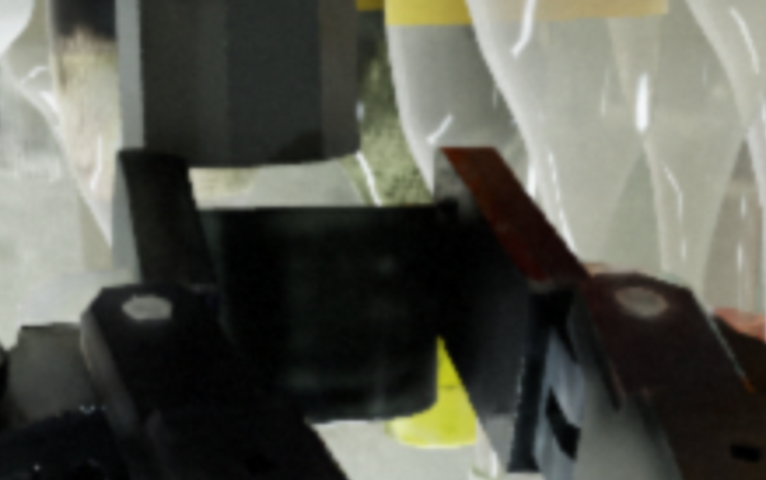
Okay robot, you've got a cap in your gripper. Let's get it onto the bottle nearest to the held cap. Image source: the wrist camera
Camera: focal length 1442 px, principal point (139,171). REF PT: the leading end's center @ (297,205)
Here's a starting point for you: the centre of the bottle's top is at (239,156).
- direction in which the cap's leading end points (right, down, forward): [-0.02, -1.00, 0.02]
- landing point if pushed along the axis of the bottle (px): (295,153)
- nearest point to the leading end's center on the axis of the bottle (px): (241,207)
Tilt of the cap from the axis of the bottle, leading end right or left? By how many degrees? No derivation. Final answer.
right, 0.6°
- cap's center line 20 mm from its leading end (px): (301,371)
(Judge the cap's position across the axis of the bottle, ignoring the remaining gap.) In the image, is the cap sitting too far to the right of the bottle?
Yes
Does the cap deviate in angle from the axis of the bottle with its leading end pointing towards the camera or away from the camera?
away
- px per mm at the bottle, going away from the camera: 0.8
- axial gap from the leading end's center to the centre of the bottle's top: 6.3 mm
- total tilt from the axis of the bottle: 7.4°
